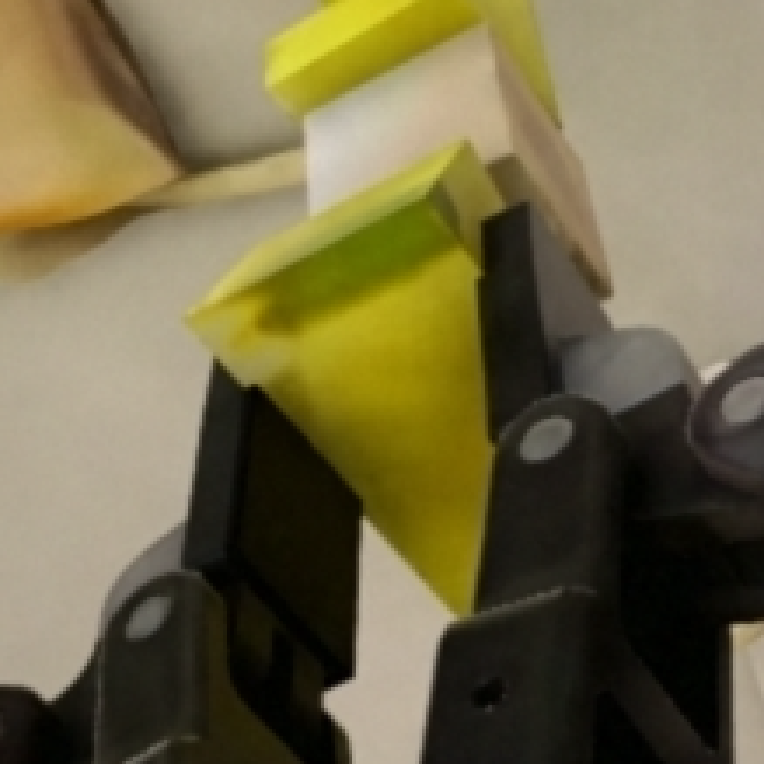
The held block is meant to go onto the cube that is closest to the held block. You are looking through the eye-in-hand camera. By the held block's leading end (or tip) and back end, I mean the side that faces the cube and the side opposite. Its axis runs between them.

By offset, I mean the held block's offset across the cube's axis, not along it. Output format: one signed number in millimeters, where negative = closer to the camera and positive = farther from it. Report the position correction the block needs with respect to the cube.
-6.7

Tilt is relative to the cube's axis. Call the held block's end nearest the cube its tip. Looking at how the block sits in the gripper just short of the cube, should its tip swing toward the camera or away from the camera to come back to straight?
Its tip should swing 27° toward the camera.

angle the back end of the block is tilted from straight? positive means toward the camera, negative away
+27°

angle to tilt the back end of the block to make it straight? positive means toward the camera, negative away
-27°

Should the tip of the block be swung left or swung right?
It should be swung left.

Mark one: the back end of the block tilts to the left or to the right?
left

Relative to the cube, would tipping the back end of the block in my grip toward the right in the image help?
Yes
